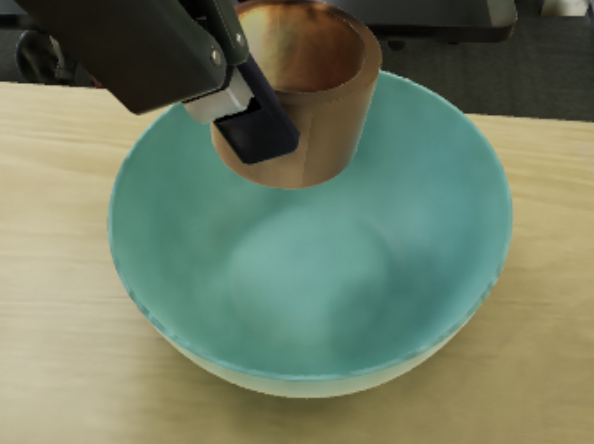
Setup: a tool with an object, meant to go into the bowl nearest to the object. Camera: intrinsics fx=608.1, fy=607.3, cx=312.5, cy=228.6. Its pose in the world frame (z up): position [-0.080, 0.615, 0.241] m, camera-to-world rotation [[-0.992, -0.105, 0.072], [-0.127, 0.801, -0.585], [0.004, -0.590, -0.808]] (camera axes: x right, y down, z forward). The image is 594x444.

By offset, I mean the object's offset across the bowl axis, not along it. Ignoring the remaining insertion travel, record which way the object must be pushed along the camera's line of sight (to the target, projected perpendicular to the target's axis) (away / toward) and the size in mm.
Toward, 9 mm
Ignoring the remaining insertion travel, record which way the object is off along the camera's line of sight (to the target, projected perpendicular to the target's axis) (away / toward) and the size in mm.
Away, 9 mm
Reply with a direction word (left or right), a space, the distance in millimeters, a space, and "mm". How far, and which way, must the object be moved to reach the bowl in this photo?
right 10 mm
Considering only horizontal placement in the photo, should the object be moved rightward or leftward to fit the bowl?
It should be moved rightward.
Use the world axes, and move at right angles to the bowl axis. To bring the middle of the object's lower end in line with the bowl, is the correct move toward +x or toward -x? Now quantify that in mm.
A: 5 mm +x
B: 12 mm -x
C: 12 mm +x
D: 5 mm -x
B
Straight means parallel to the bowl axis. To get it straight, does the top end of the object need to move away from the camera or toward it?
Toward
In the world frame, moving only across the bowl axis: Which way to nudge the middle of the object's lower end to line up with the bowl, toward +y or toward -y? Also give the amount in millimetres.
+y, 7 mm
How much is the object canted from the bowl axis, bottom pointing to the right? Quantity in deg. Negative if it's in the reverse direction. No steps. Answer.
-6
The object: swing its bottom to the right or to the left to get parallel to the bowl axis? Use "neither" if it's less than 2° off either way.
right
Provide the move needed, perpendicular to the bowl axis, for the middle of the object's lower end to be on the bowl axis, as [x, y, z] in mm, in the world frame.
[-11.8, 7.5, 0.0]
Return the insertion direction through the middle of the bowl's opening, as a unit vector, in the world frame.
[0.00, 0.00, -1.00]
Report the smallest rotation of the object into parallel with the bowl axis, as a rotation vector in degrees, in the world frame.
[-3, 5, 0]
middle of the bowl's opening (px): (311, 190)
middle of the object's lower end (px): (285, 138)
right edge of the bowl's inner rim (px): (506, 185)
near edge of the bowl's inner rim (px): (318, 376)
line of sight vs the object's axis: 47°
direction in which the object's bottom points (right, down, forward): [-0.10, 0.62, 0.78]
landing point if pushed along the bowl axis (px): (286, 174)
